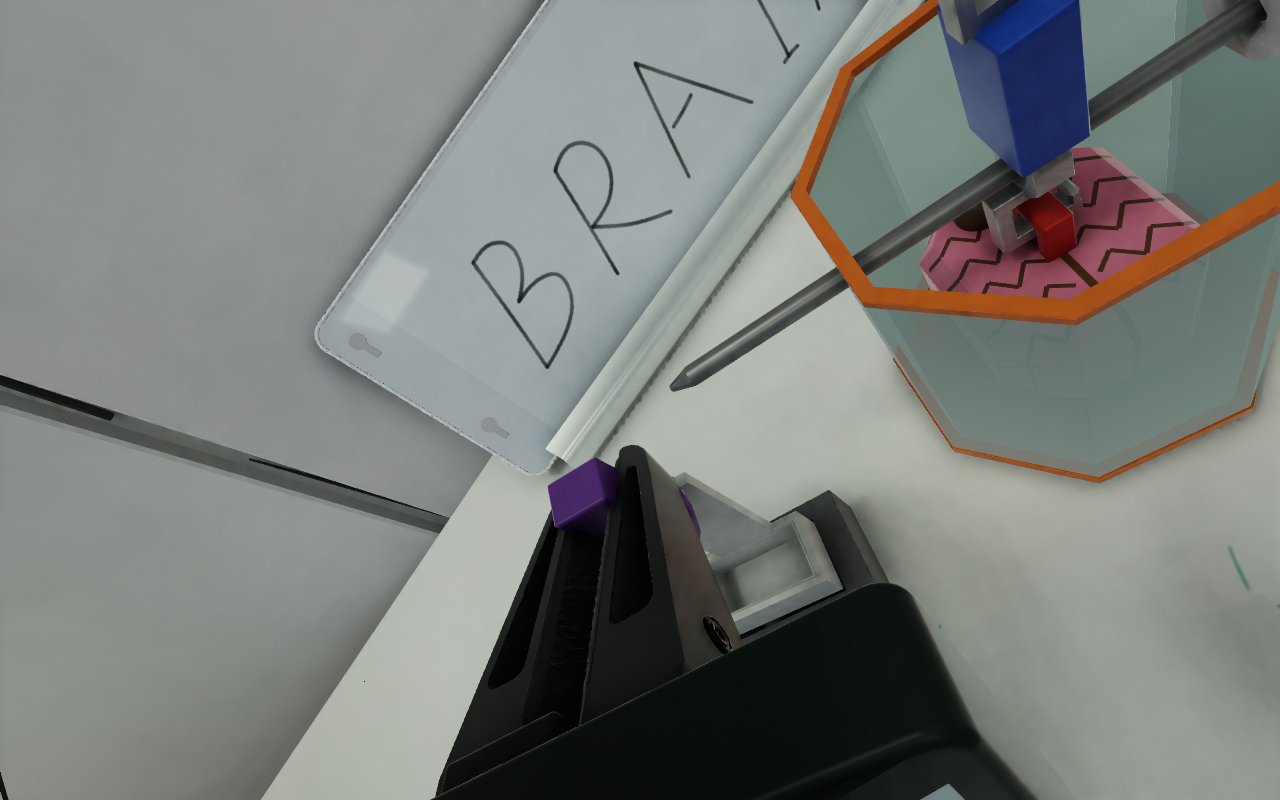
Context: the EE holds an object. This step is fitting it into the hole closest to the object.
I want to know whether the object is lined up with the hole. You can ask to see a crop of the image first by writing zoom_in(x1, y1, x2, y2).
zoom_in(450, 360, 860, 770)
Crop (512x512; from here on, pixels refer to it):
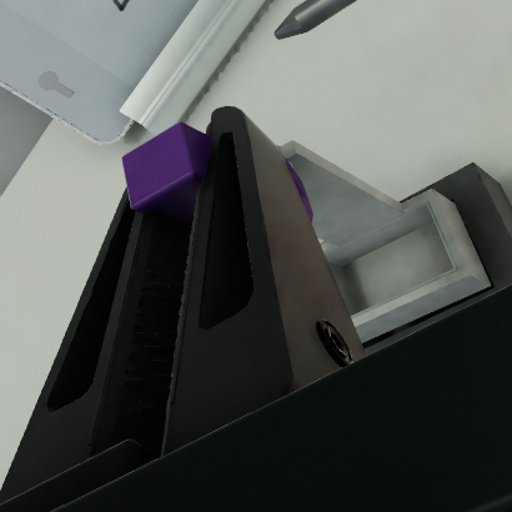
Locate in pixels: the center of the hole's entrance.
(405, 273)
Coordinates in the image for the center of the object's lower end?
(407, 273)
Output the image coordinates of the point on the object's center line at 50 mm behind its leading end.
(316, 234)
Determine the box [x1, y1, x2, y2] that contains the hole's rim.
[327, 196, 494, 351]
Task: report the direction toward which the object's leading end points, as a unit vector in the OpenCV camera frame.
[0.55, 0.37, 0.75]
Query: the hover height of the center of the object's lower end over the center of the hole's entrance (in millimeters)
2.8 mm
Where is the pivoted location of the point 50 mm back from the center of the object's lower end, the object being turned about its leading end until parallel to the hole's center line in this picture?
(314, 232)
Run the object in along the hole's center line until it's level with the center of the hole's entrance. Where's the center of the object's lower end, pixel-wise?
(412, 275)
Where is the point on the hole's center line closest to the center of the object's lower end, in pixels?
(401, 271)
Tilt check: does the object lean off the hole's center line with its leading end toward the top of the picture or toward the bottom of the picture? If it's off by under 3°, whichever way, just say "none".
none
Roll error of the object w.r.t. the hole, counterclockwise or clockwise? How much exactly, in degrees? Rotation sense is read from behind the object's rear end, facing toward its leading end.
clockwise, 1°
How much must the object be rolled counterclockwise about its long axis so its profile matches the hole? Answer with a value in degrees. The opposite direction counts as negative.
1
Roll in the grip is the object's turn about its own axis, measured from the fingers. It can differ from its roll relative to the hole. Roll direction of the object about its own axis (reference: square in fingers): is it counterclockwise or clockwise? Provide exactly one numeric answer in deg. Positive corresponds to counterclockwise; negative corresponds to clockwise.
-2
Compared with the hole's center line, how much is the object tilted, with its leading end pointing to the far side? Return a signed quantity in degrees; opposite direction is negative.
1
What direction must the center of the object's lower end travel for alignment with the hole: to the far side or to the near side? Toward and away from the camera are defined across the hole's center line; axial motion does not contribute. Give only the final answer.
far side
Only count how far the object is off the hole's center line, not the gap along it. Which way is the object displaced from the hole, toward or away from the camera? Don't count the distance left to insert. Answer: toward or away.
toward
